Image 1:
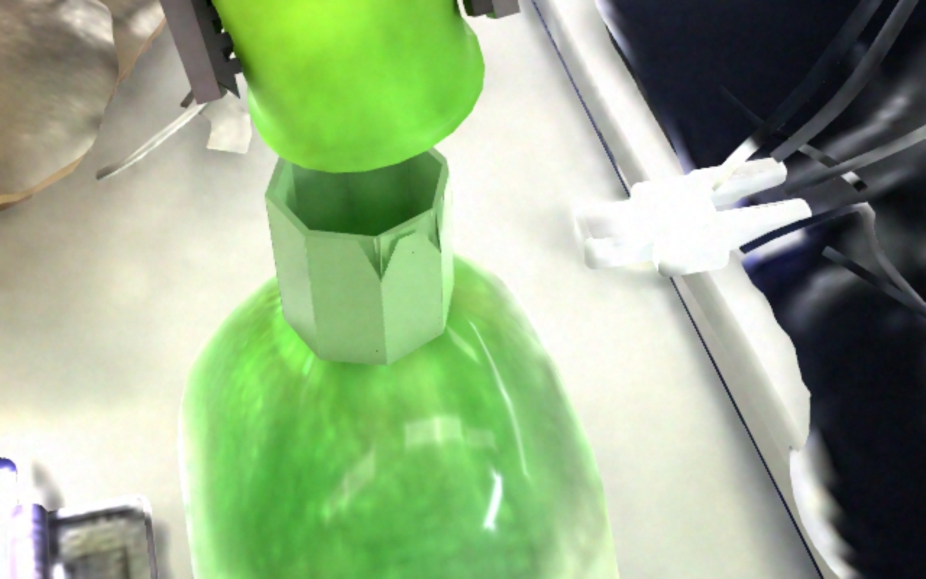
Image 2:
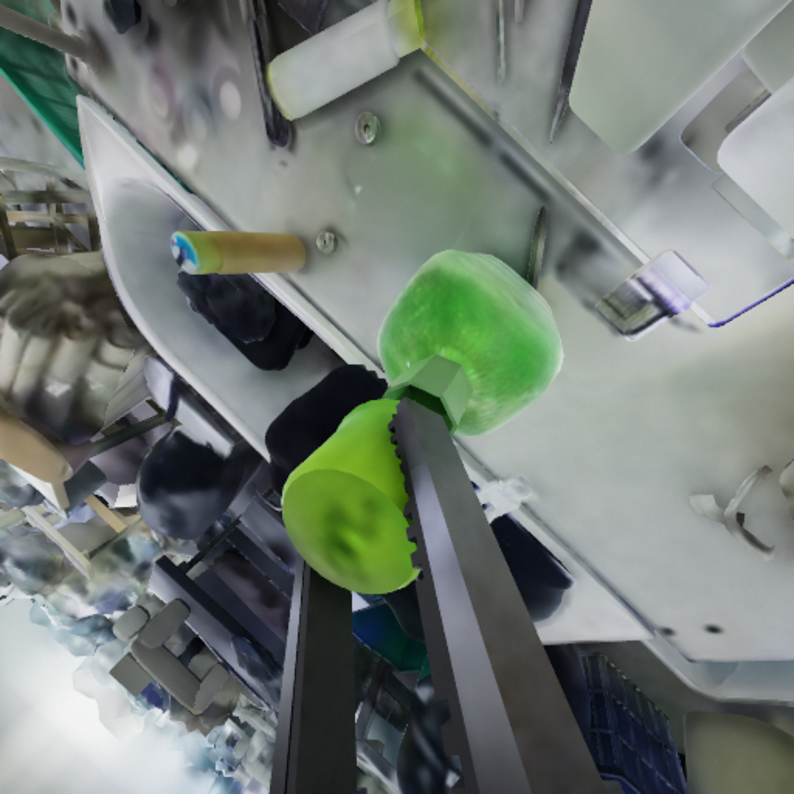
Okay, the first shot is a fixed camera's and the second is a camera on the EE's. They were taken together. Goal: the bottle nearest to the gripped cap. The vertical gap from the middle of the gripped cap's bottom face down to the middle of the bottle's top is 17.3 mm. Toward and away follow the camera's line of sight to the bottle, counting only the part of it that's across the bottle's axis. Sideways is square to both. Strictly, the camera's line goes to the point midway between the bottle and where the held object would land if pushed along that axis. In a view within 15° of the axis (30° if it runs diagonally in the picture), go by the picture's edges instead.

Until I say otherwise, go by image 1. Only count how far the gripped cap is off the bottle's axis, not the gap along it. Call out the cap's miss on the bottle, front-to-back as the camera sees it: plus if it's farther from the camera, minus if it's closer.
+1.1 mm

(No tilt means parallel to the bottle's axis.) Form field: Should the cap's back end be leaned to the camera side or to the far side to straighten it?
The back end should be leaned 4° to the far side.

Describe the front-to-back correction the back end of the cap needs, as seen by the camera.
Leaning away from the camera

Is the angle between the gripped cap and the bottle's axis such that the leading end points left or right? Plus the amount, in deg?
Right, 8°

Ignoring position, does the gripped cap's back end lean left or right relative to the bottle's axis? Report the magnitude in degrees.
Left, 8°
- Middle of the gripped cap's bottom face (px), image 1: [367, 88]
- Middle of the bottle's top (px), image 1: [358, 178]
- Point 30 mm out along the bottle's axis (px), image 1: [344, 25]
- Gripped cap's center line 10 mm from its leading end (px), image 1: [354, 39]
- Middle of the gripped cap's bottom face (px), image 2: [391, 454]
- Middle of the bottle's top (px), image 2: [413, 420]
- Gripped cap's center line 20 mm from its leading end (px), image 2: [361, 493]
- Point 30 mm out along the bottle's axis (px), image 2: [375, 475]
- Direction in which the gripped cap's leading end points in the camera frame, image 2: [0.34, -0.29, 0.89]
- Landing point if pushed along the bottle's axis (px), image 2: [410, 426]
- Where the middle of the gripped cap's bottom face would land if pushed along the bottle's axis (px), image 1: [375, 172]
